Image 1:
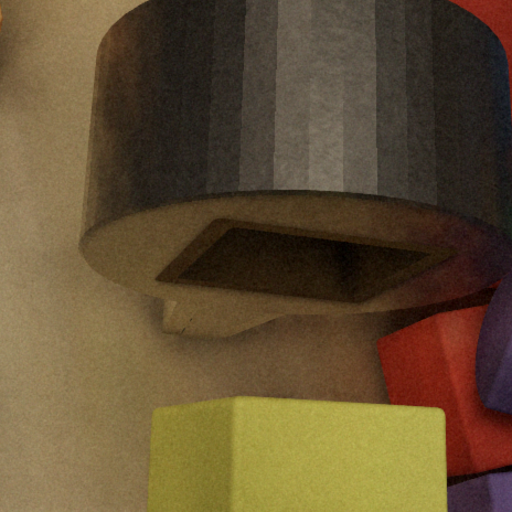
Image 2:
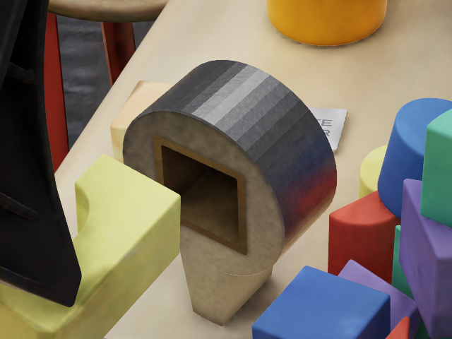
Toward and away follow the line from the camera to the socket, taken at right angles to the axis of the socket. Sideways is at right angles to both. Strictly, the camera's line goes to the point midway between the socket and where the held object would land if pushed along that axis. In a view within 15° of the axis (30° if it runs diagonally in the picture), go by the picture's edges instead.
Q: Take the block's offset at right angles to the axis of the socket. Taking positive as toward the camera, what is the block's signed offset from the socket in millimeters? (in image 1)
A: +15.5 mm
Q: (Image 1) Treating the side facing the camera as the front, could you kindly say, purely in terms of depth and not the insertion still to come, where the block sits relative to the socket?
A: In front of it
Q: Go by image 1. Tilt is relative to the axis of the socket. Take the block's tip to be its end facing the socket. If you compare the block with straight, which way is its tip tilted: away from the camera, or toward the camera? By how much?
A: Toward the camera, 4 degrees
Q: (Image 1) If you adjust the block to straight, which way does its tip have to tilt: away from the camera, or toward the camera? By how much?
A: Away from the camera, 4 degrees
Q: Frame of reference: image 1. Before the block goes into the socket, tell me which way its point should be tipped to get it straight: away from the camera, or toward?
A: Away
